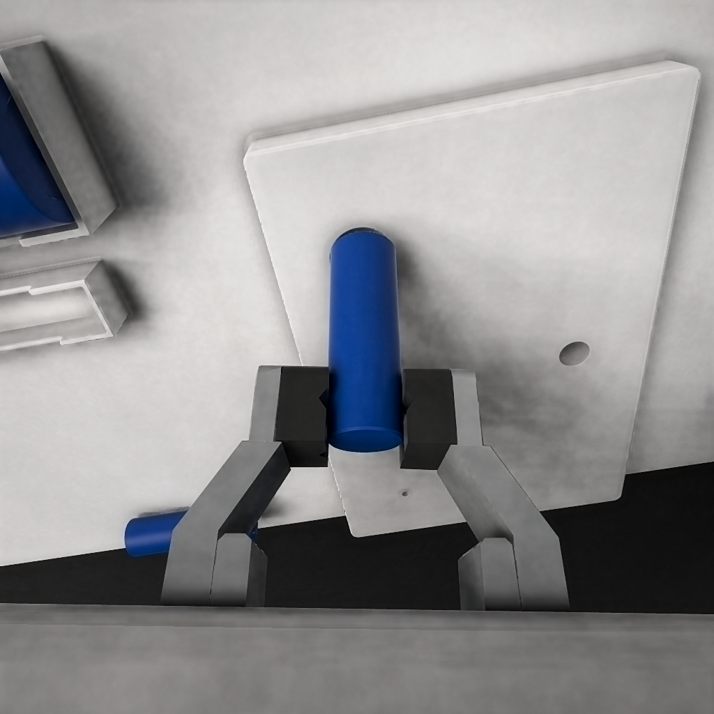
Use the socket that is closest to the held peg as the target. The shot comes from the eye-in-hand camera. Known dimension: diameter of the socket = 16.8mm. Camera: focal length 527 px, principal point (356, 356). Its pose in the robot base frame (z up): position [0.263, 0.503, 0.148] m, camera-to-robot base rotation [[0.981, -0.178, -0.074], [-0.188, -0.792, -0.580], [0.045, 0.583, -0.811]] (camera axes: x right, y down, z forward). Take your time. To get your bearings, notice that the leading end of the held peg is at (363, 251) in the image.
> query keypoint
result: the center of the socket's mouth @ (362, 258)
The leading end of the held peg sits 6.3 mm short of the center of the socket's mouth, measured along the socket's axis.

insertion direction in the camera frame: [-0.05, -0.58, 0.81]
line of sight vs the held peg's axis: 52 degrees
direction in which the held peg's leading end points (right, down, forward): [-0.01, -0.89, 0.45]
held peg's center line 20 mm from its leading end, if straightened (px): (368, 290)
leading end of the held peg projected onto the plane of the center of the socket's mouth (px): (361, 241)
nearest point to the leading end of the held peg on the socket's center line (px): (363, 269)

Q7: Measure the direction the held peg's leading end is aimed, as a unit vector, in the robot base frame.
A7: [0.12, 0.44, -0.89]

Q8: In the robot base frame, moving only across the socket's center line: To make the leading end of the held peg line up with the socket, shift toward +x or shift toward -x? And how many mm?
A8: 0.7 mm -x

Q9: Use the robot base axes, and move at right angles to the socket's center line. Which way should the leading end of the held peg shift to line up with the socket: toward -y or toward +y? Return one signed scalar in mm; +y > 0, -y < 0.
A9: -4.8

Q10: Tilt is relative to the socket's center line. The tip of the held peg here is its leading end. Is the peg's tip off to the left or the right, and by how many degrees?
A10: The right, 5°

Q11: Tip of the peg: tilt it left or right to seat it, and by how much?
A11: Left by 5°

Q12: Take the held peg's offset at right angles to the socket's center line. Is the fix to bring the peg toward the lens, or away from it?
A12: Away from the lens, 4.8 mm.

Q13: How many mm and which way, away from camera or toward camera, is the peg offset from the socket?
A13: 4.8 mm toward the camera.

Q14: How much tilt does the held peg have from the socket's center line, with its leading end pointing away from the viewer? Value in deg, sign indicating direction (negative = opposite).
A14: -27

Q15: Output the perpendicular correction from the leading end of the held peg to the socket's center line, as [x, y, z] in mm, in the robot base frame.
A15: [-0.7, -4.8, 0.0]
